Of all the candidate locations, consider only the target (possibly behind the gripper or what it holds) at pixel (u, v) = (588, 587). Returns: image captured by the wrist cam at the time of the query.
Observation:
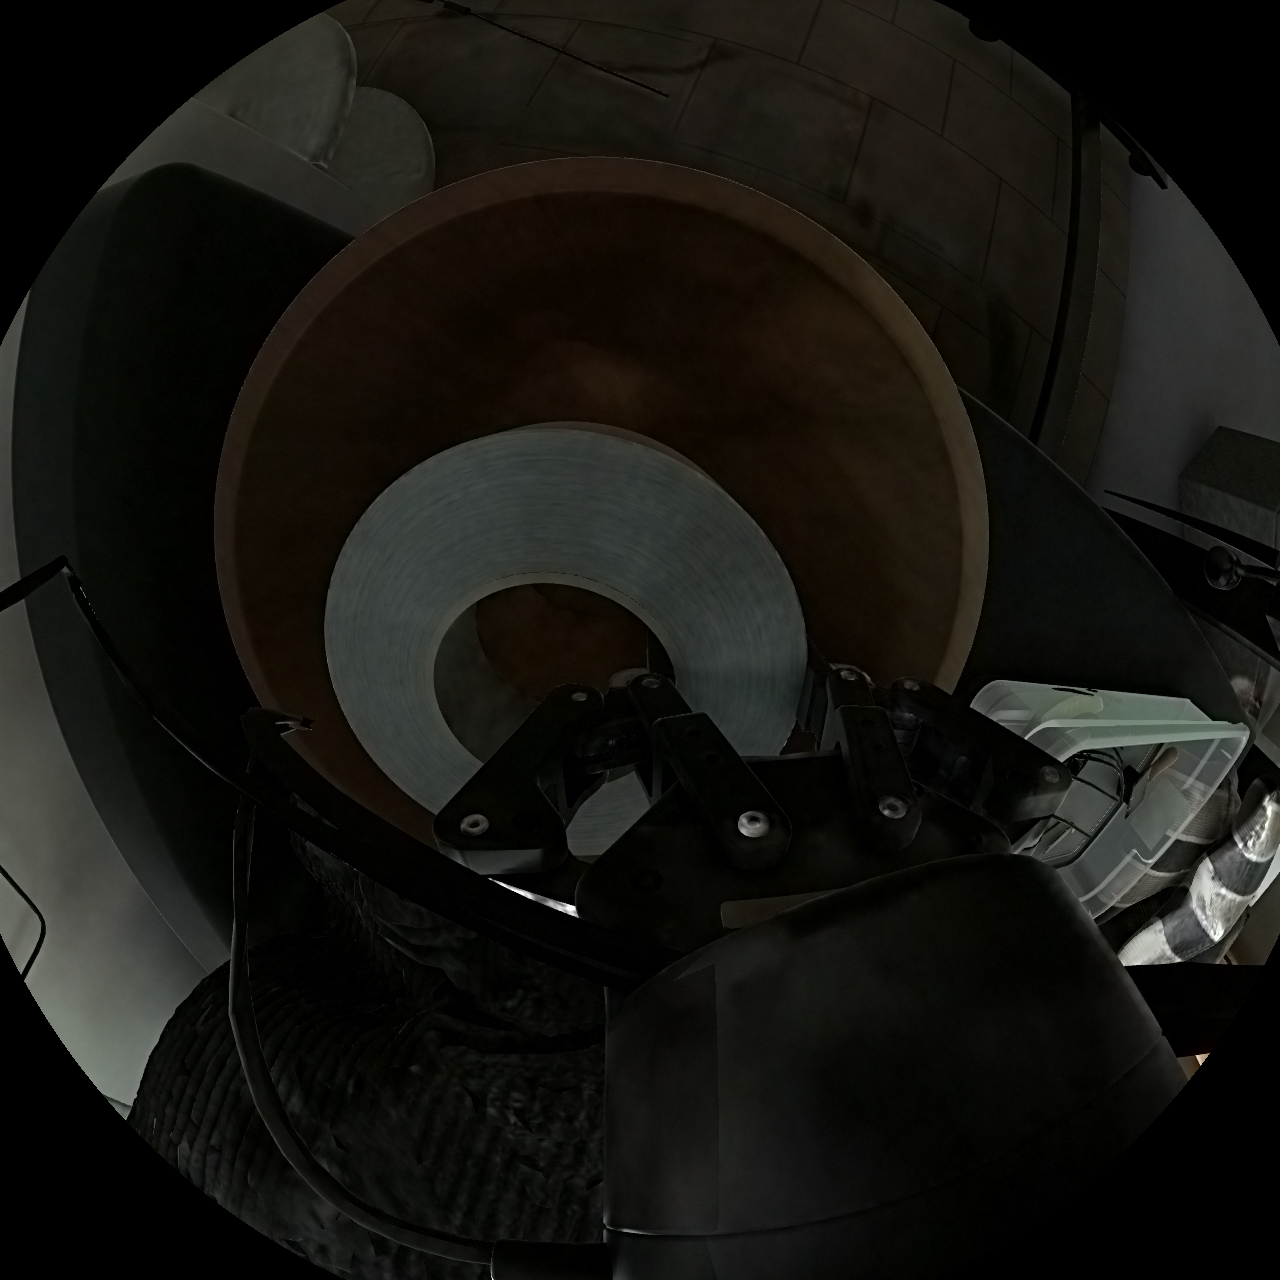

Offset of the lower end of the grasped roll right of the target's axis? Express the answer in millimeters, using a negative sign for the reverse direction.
-3.2
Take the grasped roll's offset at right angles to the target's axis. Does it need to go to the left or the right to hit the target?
right
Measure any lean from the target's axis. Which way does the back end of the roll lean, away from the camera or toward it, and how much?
Away from the camera, 2 degrees.
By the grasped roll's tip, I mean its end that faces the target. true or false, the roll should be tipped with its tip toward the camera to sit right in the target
false
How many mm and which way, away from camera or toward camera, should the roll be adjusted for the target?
11.7 mm toward the camera.
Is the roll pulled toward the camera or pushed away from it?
pushed
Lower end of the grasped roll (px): (569, 628)
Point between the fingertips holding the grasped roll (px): (722, 648)
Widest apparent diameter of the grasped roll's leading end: 386 px
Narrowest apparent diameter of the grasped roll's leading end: 350 px
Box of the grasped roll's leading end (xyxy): [385, 421, 768, 775]
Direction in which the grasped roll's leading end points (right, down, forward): [-0.02, -0.47, 0.88]
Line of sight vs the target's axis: 20°
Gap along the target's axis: 17.8 mm
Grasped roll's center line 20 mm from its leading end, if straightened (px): (562, 652)
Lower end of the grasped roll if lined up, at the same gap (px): (584, 603)
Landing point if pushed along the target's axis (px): (574, 610)
